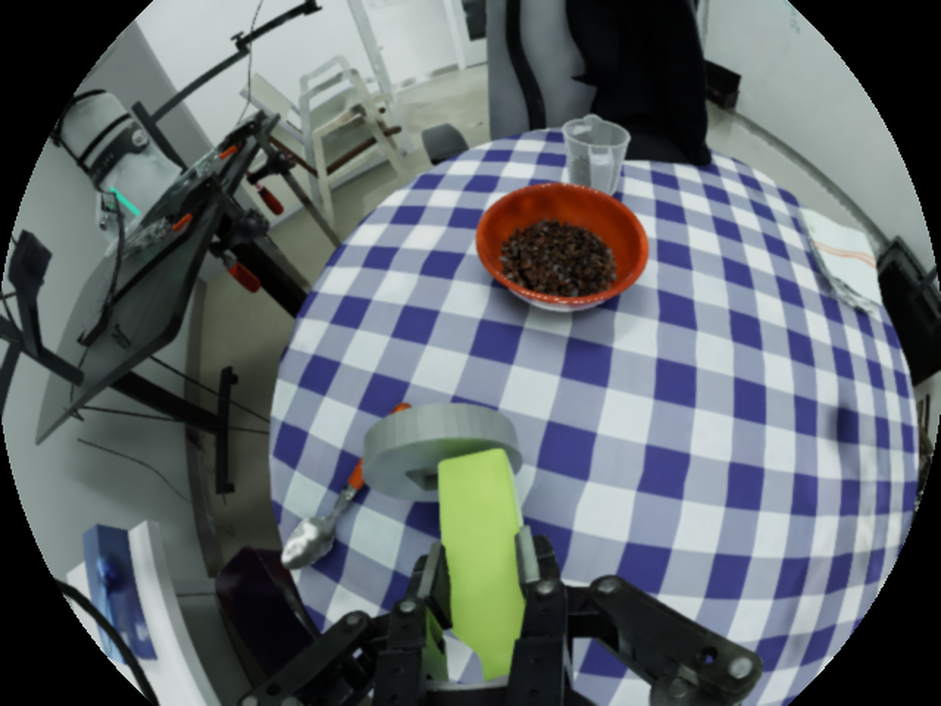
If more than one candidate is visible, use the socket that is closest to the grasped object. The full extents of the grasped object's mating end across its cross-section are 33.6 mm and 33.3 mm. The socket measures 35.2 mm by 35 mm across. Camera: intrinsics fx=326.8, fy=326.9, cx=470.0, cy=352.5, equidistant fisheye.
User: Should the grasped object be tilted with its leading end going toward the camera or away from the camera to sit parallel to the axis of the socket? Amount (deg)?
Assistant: 5° toward
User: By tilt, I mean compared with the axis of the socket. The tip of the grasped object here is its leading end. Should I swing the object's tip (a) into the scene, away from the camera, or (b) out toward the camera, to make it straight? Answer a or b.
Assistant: b
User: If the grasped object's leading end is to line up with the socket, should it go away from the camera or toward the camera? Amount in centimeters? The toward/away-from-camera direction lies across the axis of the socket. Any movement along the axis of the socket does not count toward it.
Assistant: 1.8 cm away
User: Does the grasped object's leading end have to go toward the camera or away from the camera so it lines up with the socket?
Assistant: away
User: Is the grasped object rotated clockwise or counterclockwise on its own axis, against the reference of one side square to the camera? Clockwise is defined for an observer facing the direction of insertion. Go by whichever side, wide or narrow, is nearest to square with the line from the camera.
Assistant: counterclockwise
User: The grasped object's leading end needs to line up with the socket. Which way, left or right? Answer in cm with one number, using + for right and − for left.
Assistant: -1.9
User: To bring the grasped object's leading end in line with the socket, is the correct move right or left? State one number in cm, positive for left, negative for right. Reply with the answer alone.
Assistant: 1.9
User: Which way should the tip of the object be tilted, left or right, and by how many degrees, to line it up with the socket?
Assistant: Left, 2 degrees
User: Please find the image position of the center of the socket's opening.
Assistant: [443, 477]
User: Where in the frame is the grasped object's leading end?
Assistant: [477, 467]
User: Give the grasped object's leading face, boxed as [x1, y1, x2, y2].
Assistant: [436, 444, 513, 485]
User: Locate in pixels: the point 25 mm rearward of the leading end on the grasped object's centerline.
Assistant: [483, 512]
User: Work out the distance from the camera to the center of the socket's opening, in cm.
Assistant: 18.8 cm
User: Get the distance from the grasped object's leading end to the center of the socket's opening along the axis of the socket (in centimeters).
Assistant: 0.4
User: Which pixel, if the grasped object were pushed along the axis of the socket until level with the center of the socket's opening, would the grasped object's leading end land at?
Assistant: [476, 460]
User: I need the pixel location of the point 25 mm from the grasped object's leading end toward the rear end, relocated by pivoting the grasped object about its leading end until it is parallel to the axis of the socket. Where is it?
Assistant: [485, 513]
